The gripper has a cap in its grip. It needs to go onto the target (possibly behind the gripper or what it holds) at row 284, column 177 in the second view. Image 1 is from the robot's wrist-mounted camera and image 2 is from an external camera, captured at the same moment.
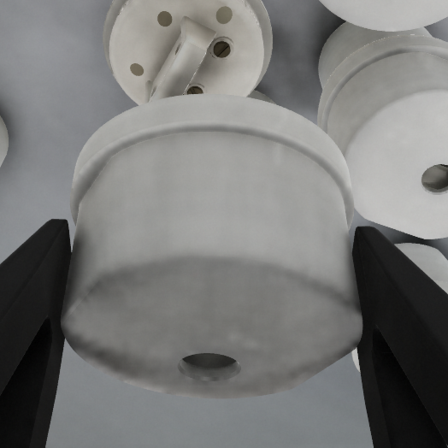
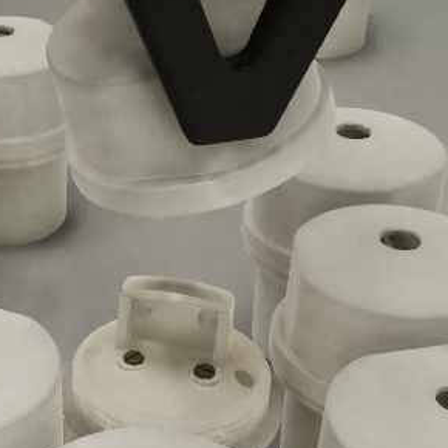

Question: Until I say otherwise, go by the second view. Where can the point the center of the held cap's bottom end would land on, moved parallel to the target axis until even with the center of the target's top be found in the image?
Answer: (189, 309)

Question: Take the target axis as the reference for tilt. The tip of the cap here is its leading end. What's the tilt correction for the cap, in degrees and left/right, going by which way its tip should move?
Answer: 15° left

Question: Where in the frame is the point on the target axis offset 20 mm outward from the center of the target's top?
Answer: (181, 203)

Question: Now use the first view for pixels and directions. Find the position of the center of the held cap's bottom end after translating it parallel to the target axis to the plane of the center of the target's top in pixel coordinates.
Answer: (211, 86)

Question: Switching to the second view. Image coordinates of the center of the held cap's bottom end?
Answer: (200, 138)

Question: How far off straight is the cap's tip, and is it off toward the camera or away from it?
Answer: 5°, away from the camera

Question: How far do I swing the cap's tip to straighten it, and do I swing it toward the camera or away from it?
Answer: 5°, toward the camera

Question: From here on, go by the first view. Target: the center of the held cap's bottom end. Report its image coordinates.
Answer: (210, 188)

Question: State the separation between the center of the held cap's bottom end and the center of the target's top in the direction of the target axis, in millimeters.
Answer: 39.5 mm

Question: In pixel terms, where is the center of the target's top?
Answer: (173, 86)

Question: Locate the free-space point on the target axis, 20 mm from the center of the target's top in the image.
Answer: (167, 130)

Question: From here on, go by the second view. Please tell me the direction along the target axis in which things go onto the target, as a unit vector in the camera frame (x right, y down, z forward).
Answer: [0.04, 0.85, 0.52]

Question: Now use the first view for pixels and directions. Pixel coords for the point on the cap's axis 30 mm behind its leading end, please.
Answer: (209, 358)

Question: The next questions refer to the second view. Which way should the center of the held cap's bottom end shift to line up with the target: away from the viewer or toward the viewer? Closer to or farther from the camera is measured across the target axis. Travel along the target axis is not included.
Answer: away
